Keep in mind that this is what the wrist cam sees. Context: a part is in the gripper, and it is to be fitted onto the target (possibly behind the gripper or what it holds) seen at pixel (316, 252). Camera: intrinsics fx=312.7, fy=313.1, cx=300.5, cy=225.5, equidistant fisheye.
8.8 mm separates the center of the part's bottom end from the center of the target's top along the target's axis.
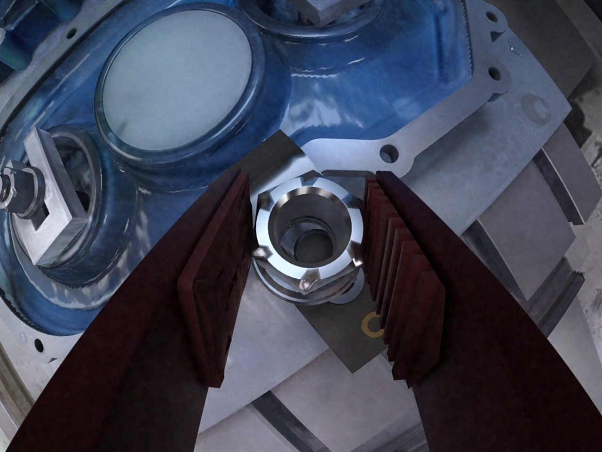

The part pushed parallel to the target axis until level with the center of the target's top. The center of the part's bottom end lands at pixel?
[306, 247]
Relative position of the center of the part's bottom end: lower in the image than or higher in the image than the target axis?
Higher
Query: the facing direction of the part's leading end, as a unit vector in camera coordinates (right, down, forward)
[-0.01, 0.26, 0.97]
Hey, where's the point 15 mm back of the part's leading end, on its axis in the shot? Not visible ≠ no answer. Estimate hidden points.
[308, 236]
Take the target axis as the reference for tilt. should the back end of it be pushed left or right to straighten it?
left
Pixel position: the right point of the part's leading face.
[362, 248]
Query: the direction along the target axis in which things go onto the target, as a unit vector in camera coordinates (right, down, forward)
[0.02, 0.05, 1.00]
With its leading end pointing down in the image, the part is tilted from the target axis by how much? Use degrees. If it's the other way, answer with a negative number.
12
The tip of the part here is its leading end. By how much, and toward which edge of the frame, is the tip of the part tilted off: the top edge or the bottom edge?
12° toward the bottom edge
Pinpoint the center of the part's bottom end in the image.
[306, 248]
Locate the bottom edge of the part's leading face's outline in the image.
[306, 305]
